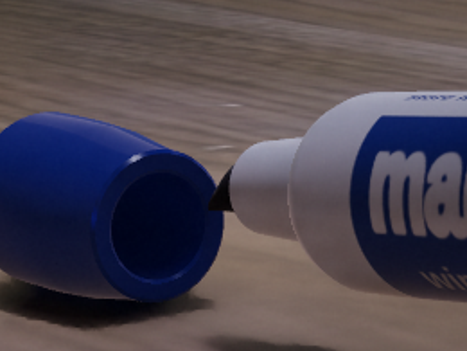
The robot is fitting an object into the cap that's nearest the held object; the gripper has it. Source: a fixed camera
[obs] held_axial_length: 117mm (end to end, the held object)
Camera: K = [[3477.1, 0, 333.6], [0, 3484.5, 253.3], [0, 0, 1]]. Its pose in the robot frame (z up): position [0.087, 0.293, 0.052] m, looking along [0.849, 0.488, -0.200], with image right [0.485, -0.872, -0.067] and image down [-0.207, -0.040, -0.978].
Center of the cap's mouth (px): [159, 226]
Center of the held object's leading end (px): [214, 194]
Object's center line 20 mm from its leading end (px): [329, 200]
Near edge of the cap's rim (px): [114, 215]
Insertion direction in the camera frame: [-0.54, -0.13, 0.83]
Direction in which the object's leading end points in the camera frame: [-0.55, -0.04, 0.83]
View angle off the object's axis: 32 degrees
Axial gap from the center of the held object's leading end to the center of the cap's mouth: 11.4 mm
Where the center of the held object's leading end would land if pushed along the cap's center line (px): [154, 180]
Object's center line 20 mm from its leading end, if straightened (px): [326, 220]

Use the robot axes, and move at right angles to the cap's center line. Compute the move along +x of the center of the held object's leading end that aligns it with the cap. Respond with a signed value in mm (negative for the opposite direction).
+0.2

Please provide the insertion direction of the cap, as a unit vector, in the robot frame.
[0.47, 0.88, 0.00]

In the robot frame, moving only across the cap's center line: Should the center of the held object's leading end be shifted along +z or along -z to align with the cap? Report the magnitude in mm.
4.6 mm -z

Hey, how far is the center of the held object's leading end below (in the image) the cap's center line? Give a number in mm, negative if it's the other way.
-4.3

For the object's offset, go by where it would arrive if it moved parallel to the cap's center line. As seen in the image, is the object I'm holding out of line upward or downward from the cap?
upward

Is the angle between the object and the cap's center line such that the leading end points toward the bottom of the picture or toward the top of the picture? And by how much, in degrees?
5 degrees down

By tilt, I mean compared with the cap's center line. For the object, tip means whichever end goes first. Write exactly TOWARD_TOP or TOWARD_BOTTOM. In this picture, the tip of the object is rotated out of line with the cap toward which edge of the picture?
TOWARD_BOTTOM

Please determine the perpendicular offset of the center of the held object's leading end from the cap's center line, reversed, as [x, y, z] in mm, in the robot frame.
[0.2, -0.1, -4.6]

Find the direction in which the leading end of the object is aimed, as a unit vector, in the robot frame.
[0.45, 0.89, -0.09]

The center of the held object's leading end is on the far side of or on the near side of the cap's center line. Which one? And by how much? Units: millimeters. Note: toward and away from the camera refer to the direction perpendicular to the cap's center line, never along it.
1.8 mm to the near side

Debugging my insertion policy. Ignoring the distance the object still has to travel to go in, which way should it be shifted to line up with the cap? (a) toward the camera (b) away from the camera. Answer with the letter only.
b
